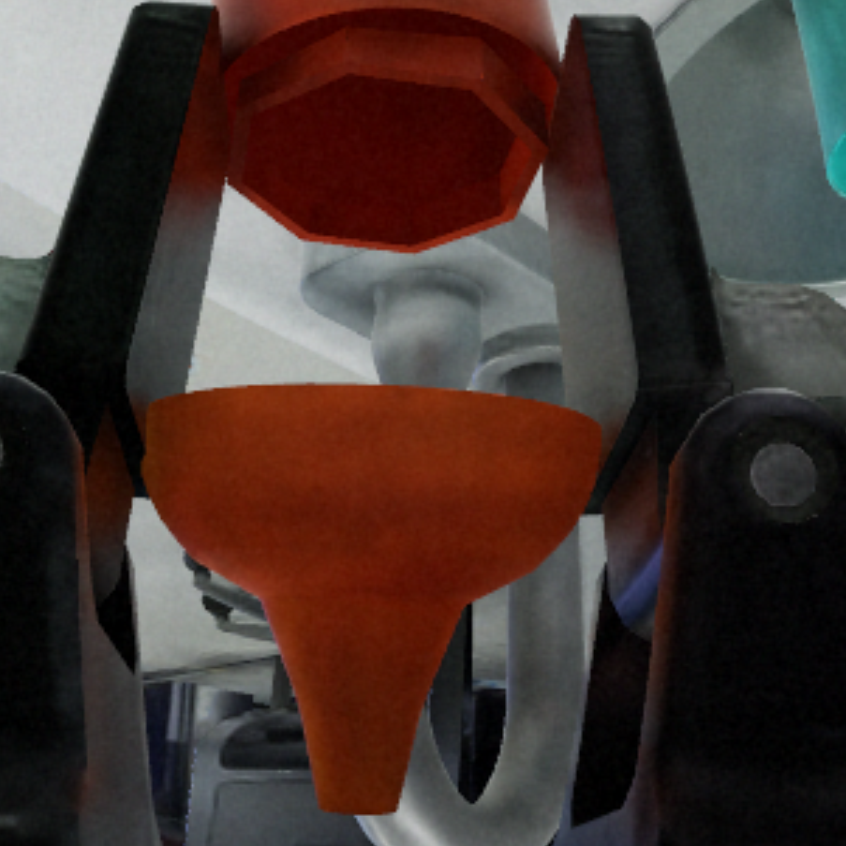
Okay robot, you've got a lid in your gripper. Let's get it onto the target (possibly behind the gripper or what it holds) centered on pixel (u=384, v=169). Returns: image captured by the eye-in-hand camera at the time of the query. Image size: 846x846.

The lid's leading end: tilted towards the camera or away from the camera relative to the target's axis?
towards
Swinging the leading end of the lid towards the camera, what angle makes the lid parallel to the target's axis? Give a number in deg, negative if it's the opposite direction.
-8.7
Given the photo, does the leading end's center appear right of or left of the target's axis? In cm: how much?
0.01 cm left
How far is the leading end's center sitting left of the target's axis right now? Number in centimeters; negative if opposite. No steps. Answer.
0.01
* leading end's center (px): (369, 439)
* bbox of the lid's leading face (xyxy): [136, 373, 604, 483]
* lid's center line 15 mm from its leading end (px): (354, 628)
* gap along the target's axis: 2.64 cm
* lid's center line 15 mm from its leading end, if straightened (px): (358, 624)
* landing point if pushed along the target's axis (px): (382, 168)
